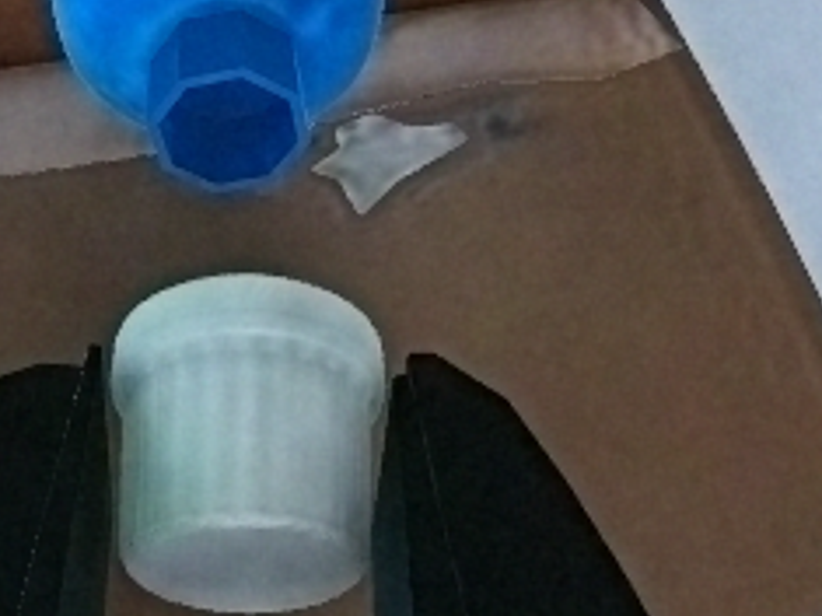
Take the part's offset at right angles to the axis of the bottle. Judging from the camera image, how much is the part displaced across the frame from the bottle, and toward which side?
0.8 mm toward the right
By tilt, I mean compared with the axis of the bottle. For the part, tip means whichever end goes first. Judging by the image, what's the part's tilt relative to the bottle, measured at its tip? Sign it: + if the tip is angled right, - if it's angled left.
4°
